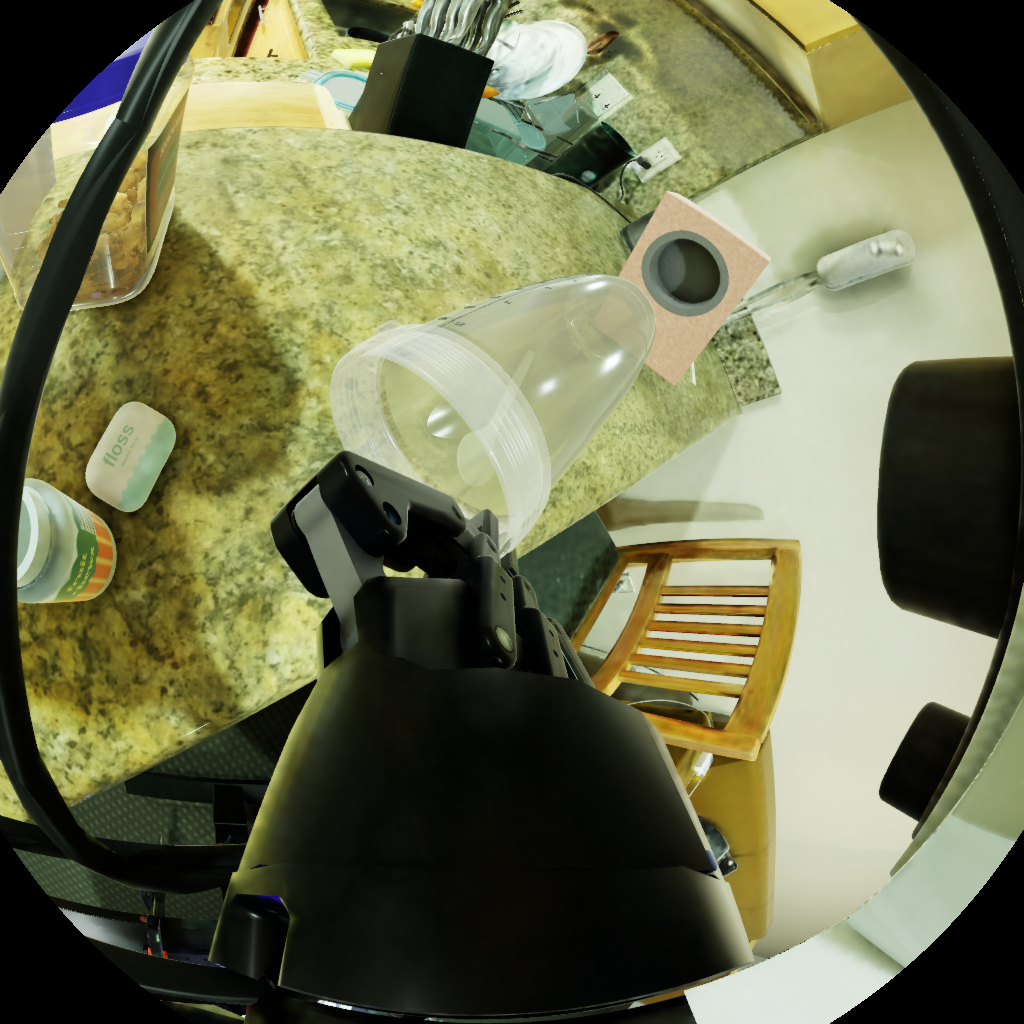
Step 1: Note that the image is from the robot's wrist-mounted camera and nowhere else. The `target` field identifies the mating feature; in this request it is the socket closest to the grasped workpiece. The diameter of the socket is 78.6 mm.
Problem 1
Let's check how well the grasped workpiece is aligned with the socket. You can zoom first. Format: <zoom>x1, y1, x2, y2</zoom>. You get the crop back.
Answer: <zoom>330, 100, 890, 660</zoom>
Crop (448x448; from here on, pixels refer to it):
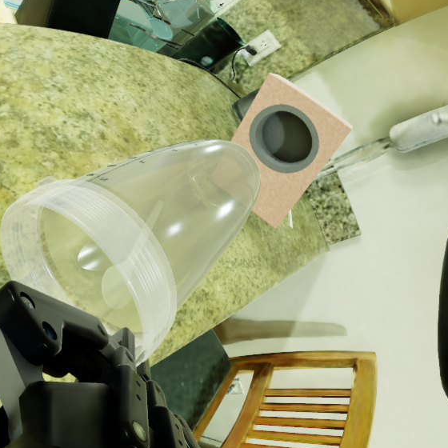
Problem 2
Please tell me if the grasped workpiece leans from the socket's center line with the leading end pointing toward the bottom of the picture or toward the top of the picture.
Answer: Up
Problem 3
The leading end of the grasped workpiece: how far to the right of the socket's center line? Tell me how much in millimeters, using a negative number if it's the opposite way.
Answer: -6.0
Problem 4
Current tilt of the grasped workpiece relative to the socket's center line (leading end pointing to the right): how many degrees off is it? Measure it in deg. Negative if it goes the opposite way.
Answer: 1
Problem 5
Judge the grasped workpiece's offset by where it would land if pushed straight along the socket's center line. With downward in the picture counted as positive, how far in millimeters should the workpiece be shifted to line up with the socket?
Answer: -8.2 mm
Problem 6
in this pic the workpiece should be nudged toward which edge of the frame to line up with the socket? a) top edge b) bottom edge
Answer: a
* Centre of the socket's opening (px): [283, 139]
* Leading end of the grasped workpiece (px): [226, 175]
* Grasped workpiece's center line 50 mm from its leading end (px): [199, 192]
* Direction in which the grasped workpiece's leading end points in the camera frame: [0.58, -0.61, 0.54]
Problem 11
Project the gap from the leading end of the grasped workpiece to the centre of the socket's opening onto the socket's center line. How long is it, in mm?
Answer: Unclear at this size: probably 155 to 204 mm. A closer look would help.
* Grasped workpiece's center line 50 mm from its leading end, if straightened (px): [201, 191]
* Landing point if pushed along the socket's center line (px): [278, 143]
